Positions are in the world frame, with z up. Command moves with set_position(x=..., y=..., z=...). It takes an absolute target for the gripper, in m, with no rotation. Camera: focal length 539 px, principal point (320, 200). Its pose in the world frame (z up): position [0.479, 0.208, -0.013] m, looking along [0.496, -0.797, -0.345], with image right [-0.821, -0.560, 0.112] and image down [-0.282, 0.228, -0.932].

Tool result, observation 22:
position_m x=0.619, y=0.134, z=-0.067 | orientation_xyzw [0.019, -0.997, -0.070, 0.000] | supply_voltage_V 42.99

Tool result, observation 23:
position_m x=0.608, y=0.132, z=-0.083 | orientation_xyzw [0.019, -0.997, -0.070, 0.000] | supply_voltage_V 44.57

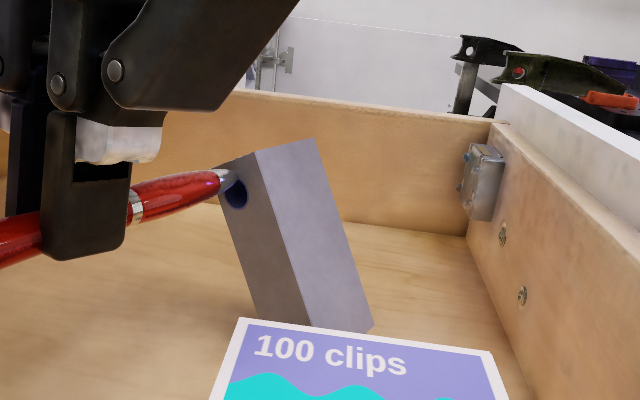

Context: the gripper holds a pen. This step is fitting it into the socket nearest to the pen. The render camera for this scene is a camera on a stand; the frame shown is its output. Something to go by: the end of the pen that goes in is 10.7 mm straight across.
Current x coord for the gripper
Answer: 0.608

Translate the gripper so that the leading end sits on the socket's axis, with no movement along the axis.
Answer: set_position(x=0.608, y=0.132, z=-0.090)

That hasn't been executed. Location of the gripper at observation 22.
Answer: x=0.619, y=0.134, z=-0.067
